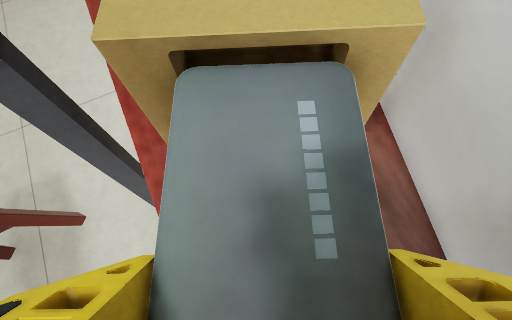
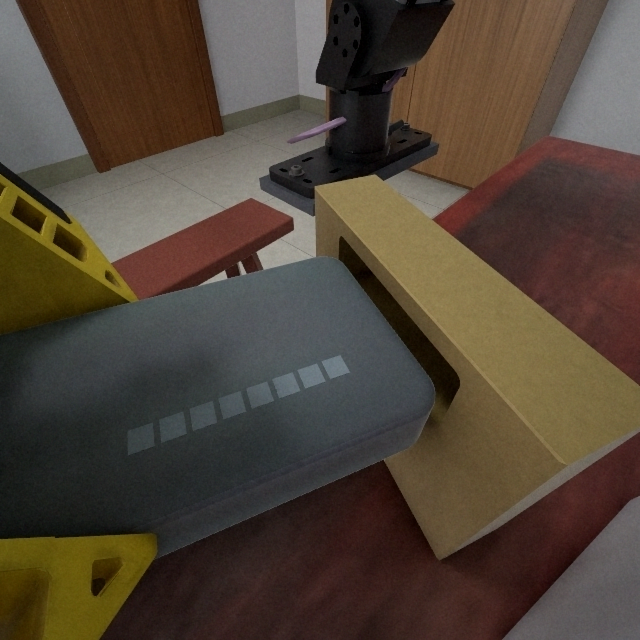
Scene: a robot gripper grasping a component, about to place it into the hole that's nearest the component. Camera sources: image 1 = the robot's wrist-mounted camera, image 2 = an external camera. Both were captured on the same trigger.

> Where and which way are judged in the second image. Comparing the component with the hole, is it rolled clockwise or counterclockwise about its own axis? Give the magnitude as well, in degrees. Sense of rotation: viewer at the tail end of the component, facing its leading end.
0 degrees

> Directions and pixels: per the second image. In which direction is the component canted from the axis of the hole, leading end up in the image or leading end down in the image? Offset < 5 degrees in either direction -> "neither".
neither

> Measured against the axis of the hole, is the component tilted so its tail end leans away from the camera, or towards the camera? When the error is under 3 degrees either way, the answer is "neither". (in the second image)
neither

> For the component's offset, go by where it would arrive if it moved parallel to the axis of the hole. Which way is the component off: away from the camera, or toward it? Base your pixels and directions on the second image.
away

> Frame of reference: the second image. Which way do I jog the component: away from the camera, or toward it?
toward

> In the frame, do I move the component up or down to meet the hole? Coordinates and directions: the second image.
up

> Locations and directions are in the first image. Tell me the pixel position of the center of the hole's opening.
(258, 68)

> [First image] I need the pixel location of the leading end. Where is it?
(263, 80)

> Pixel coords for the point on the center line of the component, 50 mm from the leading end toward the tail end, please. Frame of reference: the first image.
(267, 191)

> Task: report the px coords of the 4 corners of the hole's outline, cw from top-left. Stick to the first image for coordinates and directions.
(165, 51), (351, 42), (337, 83), (182, 89)

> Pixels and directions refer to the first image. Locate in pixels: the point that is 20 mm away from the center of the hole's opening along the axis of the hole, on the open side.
(260, 108)

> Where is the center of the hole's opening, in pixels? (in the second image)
(382, 317)

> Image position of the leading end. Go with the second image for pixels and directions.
(377, 333)

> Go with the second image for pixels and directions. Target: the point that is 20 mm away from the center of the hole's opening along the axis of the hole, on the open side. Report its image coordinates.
(327, 335)

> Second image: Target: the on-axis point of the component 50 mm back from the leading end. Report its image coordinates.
(230, 381)

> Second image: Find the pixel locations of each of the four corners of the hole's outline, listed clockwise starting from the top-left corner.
(339, 232), (463, 380), (438, 426), (337, 282)

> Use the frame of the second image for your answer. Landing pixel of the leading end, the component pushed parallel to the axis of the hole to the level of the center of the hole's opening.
(384, 331)

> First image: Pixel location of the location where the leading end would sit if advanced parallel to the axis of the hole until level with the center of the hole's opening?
(263, 75)
